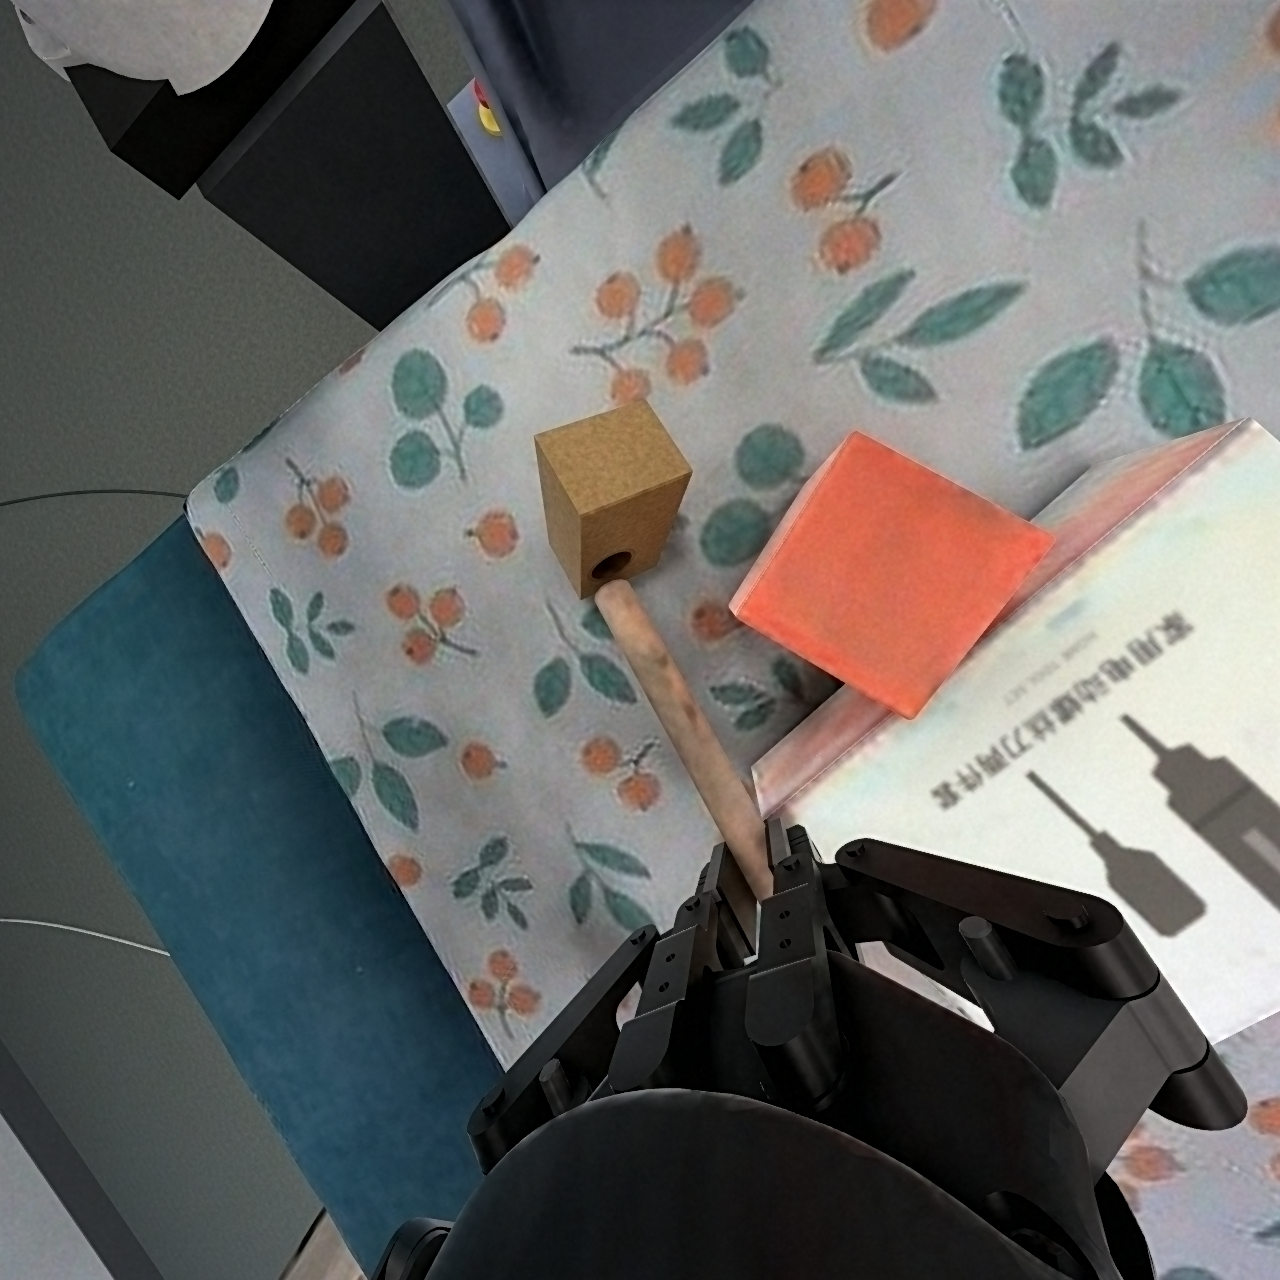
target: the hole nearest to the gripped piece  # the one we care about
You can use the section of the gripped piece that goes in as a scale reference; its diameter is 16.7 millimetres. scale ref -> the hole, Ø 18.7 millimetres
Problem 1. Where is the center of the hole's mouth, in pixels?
(611, 565)
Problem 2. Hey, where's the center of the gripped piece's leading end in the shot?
(607, 584)
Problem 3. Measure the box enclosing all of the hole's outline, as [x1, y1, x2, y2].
[591, 551, 631, 578]
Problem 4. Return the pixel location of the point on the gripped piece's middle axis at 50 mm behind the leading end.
(664, 687)
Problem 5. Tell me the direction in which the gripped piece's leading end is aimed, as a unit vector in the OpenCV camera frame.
[-0.48, -0.87, 0.15]
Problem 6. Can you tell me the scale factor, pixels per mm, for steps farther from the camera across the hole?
0.9
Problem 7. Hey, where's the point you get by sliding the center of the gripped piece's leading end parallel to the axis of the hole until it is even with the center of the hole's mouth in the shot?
(604, 578)
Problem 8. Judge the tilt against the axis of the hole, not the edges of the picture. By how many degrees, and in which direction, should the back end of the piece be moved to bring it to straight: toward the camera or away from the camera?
2.5°, toward the camera
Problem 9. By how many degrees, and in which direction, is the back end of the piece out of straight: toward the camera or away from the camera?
2.5°, away from the camera
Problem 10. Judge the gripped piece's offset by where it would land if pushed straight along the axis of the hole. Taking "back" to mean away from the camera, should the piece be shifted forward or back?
forward
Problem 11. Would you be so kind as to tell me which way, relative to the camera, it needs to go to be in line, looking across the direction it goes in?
Toward the camera
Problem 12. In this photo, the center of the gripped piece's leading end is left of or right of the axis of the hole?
Left
